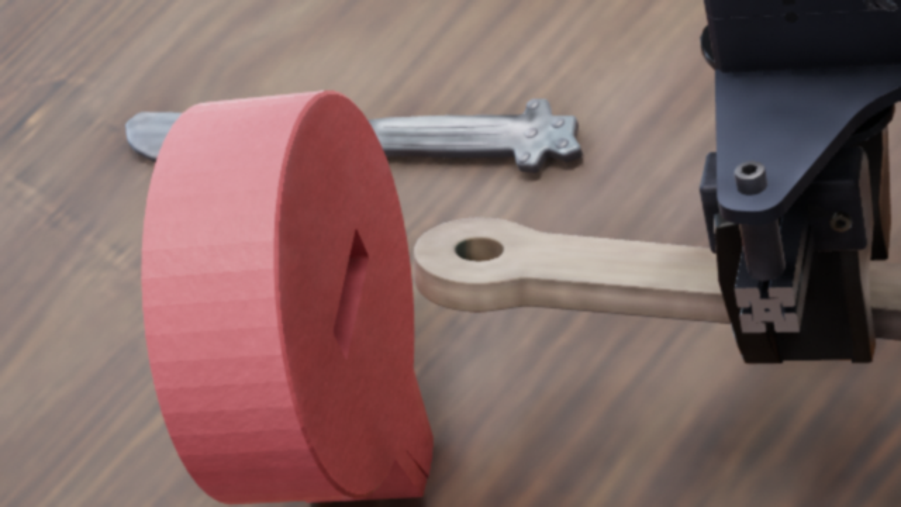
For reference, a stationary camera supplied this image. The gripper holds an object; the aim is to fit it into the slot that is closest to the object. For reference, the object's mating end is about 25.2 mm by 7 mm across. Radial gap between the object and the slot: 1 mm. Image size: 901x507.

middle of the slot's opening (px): (351, 293)
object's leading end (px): (415, 258)
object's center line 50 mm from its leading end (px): (671, 281)
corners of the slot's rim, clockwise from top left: (355, 227), (369, 256), (346, 361), (332, 332)
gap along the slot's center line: 14.6 mm
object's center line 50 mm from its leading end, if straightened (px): (666, 238)
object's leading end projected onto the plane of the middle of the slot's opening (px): (344, 263)
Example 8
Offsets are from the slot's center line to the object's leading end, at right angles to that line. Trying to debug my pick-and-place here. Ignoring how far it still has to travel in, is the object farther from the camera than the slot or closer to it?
Closer
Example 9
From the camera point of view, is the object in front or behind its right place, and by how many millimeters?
In front, 2.6 mm
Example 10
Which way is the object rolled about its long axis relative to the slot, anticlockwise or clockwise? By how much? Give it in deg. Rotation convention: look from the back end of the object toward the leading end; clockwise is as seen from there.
clockwise, 19°
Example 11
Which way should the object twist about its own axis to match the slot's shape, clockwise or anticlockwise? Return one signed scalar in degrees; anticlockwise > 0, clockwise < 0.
19
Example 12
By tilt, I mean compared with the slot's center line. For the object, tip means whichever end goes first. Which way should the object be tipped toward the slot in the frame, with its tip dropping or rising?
dropping
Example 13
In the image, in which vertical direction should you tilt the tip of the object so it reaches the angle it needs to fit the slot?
Down
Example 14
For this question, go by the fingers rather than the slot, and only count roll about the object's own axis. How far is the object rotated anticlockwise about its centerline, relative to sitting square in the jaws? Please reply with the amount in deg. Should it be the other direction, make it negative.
-10
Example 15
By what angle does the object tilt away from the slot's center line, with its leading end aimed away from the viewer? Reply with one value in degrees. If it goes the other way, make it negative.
-6
